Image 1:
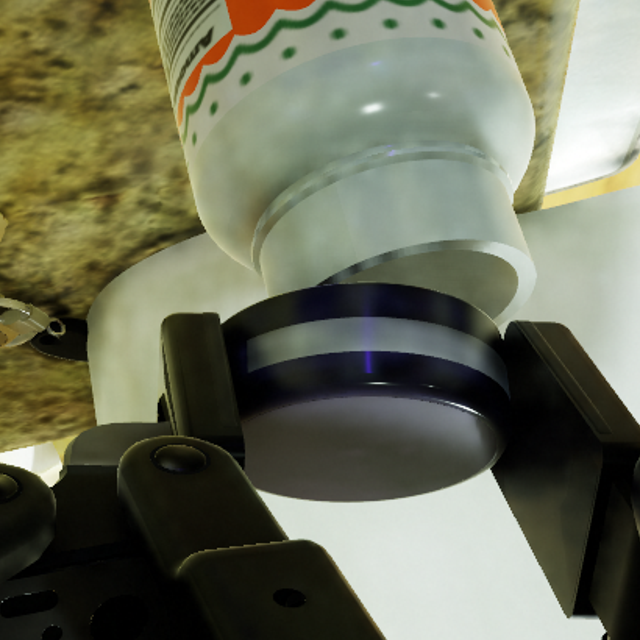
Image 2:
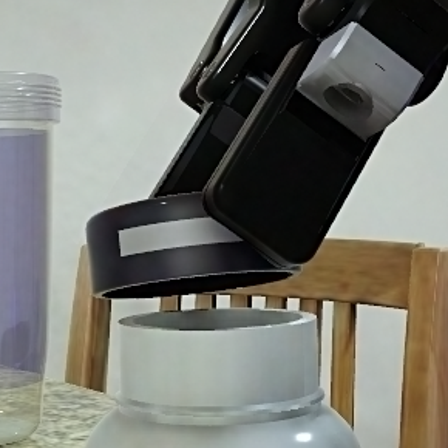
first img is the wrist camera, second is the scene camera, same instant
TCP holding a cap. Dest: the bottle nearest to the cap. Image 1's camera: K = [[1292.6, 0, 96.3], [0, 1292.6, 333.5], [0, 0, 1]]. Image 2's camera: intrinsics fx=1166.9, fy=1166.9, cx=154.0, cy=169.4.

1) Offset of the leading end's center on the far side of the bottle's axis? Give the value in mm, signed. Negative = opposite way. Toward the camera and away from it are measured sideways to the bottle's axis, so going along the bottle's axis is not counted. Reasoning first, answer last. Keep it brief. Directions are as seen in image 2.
Image 2: leading end at [197, 285], bottle at [216, 318]
Image 1: leading end at [349, 353], bottle at [406, 311]
Let g be the gap along the axis, d the offset away from image 2's camera, and s the offset to the right in image 2
s ≈ -3.4 mm
In image 2 it looks 6.2 mm out along the axis: 0.99 g + 0.11 d = 6.2
In image 1 it looks -8.7 mm across the axis (right is positive): -0.75 d + 0.66 s = -8.7
Solving: g = 5.3 mm, d = 8.6 mm
Answer: 8.6
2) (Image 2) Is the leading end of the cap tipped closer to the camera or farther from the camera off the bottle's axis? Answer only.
closer
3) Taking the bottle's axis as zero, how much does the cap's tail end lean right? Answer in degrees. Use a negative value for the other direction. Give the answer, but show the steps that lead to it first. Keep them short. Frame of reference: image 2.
Leading end at [197, 285]
10 mm back along its center line: [191, 233]
If it were straight, that would be at [195, 232]
The difference has a component of 4.5 px left
At about 5.29 px/mm, that's 4.5 / 5.29 = 0.9 mm
Its tail end leans asin(0.9 / 10) = 5° that way, so its leading end points right
Answer: -5
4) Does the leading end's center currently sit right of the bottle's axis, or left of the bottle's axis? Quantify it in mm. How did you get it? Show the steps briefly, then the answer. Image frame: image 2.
Leading end at [197, 285], bottle at [216, 318]
Gap along the axis ≈ 5.3 mm
Pushed straight on, it lands at [198, 313]
Its miss has a component of 18.7 px left
Scale that way ≈ 5.42 px/mm
Offset = 18.7 / 5.42 = 3.5 mm
Answer: 3.5 mm left
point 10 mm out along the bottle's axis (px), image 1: [425, 375]
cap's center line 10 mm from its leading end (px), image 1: [353, 420]
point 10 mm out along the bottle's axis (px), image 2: [215, 262]
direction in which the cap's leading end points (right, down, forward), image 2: [0.11, 0.98, -0.19]
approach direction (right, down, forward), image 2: [0.03, 1.00, -0.02]
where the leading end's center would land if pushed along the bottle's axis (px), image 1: [340, 320]
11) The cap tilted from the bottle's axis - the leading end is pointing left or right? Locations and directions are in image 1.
right
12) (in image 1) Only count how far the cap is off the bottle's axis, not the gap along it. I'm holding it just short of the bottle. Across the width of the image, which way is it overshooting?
To the left.
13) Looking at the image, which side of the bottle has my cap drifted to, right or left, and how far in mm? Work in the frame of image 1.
Left, 8.8 mm
